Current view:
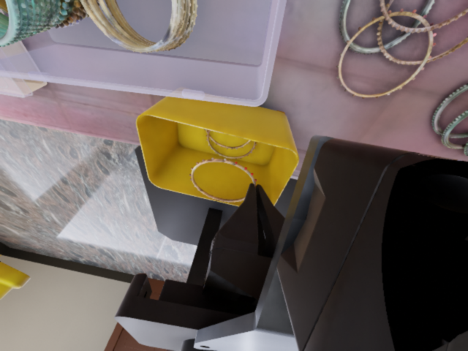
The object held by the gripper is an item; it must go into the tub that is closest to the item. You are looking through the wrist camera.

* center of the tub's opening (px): (214, 171)
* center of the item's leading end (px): (223, 181)
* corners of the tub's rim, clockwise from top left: (135, 111), (302, 152), (268, 212), (150, 184)
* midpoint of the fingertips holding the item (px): (253, 189)
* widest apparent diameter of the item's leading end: 69 px
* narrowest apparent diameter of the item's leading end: 42 px
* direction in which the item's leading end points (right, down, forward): [0.17, -0.75, 0.64]
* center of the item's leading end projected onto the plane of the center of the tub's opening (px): (225, 174)

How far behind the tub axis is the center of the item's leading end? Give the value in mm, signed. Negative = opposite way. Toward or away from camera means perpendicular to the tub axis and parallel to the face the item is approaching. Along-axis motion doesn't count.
0

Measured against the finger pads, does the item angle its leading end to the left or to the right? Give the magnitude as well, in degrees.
Unclear from this view: somewhere between 23.0° left and 52.0° right. I'd look again from closer, or from another side.

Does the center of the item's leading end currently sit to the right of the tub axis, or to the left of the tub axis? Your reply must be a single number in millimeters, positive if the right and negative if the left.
10

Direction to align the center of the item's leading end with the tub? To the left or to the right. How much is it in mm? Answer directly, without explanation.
left, 10 mm

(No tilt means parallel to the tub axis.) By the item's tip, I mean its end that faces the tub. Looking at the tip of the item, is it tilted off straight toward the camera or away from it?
Toward

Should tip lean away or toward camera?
away
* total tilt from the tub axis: 5.4°
